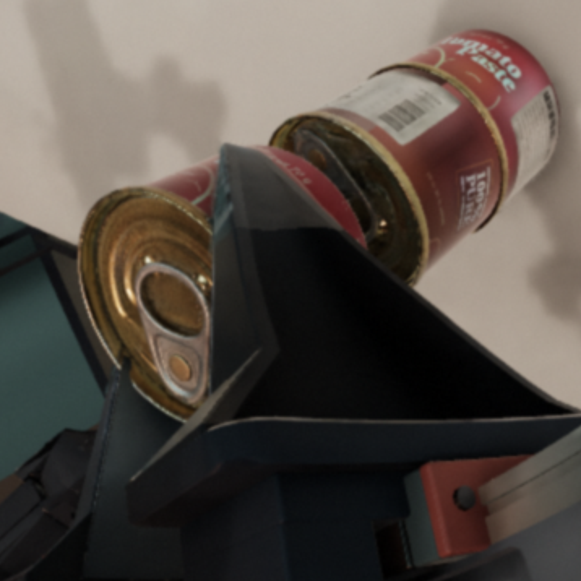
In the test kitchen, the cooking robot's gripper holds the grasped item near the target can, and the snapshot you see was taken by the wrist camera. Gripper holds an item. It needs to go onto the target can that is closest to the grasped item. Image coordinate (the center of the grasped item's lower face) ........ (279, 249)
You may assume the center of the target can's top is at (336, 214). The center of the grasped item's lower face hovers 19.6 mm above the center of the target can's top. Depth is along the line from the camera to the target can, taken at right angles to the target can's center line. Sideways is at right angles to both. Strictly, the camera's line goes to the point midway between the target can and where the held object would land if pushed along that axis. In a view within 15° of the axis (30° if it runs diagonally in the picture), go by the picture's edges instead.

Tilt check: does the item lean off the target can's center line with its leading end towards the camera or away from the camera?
away
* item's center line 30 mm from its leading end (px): (194, 301)
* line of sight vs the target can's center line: 54 deg
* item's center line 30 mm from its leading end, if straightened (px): (179, 313)
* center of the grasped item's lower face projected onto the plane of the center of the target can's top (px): (335, 212)
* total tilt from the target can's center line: 16 deg
